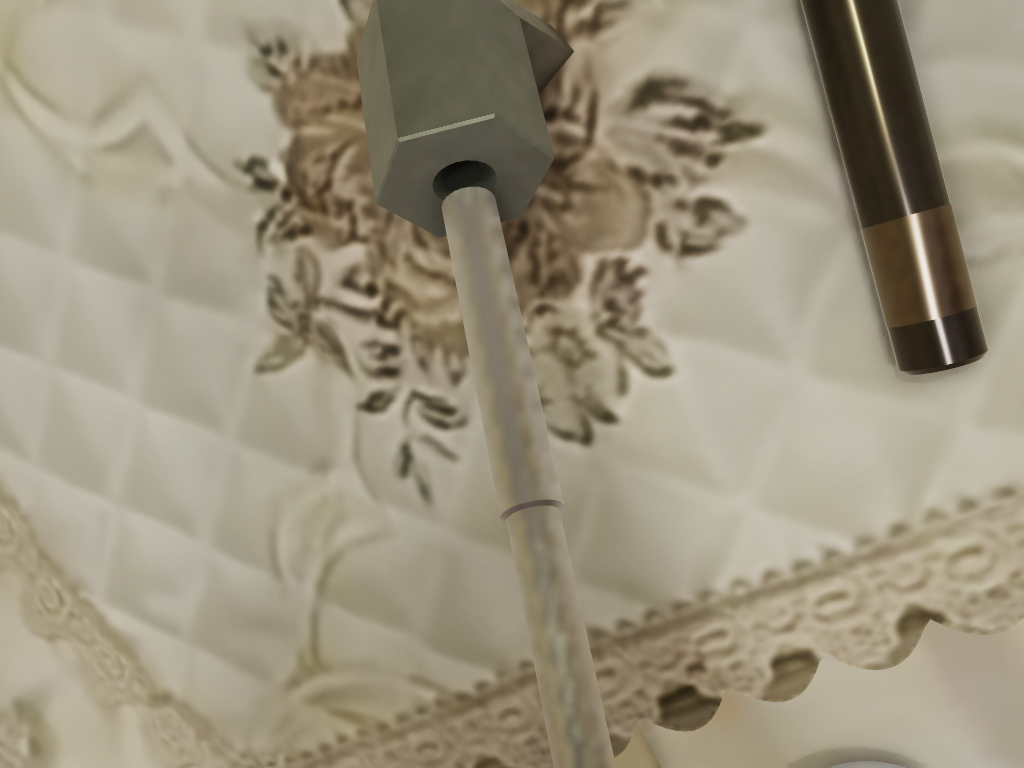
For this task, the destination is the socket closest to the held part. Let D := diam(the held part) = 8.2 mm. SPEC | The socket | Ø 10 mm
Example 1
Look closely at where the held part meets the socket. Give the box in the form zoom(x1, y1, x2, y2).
zoom(320, 110, 600, 390)
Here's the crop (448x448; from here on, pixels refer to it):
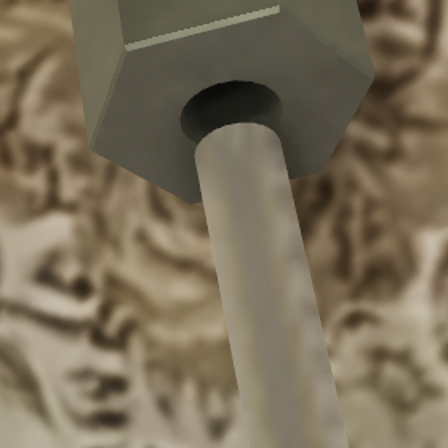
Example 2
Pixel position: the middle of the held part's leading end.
(237, 151)
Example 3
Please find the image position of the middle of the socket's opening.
(231, 116)
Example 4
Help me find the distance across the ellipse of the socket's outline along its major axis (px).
103
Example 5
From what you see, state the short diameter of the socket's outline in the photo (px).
67
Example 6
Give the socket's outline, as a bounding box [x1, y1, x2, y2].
[180, 80, 282, 149]
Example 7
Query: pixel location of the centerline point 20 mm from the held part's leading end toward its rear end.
(274, 330)
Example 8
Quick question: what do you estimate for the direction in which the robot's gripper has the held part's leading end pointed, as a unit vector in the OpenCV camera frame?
[-0.18, -0.87, 0.45]
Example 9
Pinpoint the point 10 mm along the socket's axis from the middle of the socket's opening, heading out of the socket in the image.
(247, 199)
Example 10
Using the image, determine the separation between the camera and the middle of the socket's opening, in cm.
14.7 cm
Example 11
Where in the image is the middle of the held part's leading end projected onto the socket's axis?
(240, 163)
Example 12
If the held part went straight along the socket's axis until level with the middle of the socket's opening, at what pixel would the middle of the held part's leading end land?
(228, 104)
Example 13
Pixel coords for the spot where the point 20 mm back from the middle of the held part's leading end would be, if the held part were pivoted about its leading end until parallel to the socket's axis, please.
(272, 330)
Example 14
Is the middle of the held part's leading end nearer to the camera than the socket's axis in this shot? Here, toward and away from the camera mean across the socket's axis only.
yes
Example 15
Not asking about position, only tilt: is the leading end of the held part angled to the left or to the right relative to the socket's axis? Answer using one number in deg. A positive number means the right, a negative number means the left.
-0.7
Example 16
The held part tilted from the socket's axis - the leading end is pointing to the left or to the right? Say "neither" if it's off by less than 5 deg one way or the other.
neither
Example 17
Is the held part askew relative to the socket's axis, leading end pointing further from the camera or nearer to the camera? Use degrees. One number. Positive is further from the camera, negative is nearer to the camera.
0.2
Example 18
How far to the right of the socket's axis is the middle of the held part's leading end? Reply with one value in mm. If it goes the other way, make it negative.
-0.1
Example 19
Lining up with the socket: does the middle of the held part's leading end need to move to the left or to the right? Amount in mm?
0.1 mm right
